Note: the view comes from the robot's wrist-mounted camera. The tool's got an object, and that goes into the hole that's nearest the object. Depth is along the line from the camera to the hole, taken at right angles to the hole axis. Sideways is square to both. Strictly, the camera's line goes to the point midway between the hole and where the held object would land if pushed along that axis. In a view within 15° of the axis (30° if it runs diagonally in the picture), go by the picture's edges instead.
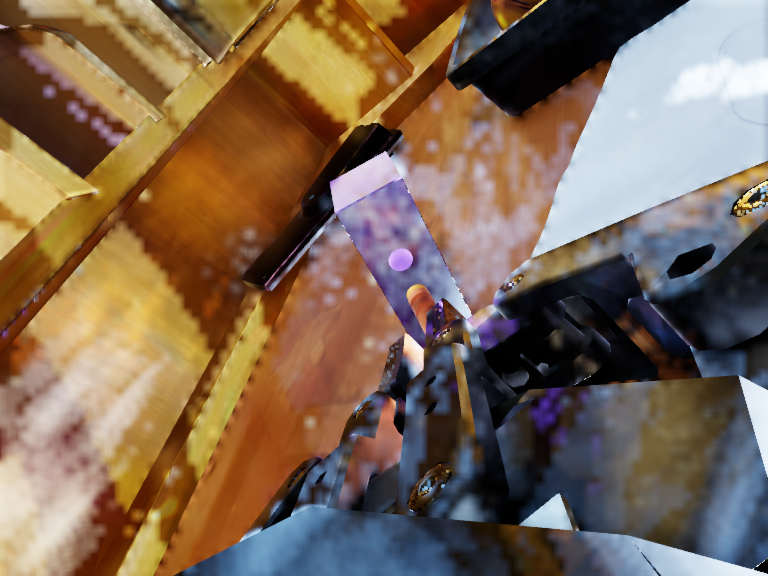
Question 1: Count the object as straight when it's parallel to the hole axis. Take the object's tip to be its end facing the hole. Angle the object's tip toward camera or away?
away

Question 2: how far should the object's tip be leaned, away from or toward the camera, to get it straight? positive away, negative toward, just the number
+7°

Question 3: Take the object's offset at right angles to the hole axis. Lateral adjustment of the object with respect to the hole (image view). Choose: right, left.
Left

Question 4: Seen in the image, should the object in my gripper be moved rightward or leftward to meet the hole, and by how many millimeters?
Leftward, 0.7 mm

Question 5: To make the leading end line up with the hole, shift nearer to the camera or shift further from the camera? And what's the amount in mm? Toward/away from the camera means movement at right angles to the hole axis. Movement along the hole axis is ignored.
Nearer, 7.7 mm

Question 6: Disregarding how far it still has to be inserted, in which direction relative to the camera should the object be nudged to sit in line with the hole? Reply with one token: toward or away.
toward

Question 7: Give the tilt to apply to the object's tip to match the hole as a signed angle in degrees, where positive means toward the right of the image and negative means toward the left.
+4°

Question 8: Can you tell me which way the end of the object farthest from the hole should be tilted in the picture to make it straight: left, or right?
Left
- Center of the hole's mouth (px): [400, 259]
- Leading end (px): [416, 293]
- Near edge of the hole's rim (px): [396, 249]
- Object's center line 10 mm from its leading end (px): [425, 308]
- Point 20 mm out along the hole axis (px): [410, 284]
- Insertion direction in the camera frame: [-0.14, -0.45, 0.88]
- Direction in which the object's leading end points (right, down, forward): [-0.24, -0.52, 0.82]
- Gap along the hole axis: 13.6 mm
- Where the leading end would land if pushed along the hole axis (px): [409, 276]
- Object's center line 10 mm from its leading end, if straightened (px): [422, 306]
